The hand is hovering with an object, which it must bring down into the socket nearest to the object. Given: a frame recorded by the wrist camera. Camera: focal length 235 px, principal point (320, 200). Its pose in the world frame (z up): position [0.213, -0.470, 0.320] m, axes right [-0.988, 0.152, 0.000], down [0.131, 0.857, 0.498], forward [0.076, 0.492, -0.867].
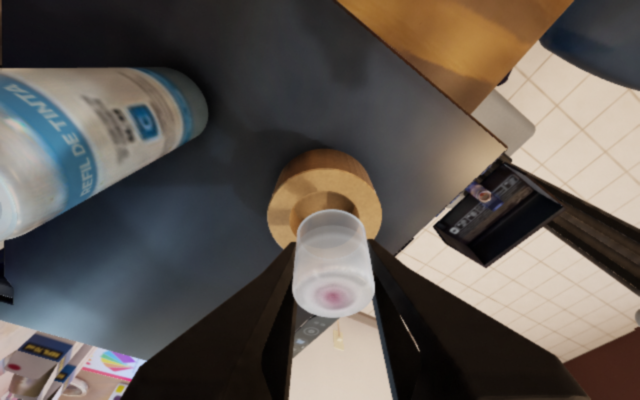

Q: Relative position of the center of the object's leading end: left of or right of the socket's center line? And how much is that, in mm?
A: 3.2 mm right

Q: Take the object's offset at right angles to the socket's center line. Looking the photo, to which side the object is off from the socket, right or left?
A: Right

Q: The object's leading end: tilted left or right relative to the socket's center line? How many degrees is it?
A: 1° right

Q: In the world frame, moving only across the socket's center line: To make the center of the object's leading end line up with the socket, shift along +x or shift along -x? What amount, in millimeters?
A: 3.2 mm +x

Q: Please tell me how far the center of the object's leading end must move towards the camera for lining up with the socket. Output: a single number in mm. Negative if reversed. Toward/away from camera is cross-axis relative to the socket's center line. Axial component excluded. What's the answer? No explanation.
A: 0.5

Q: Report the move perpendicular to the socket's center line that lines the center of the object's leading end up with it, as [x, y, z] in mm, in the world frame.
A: [3.2, -0.8, 0.0]

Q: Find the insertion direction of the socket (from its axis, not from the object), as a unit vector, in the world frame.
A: [0.00, 0.00, -1.00]

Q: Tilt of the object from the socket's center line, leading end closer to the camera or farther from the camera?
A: Closer

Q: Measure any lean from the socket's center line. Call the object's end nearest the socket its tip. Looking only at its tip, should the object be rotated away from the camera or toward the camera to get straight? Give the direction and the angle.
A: Away from the camera, 3°
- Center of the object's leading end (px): (331, 236)
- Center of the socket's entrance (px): (324, 221)
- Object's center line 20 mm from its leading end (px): (332, 267)
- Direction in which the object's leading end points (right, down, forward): [0.01, -0.55, 0.84]
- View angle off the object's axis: 42°
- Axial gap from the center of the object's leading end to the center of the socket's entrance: 12.8 mm
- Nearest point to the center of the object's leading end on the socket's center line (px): (324, 236)
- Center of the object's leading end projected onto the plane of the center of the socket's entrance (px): (330, 222)
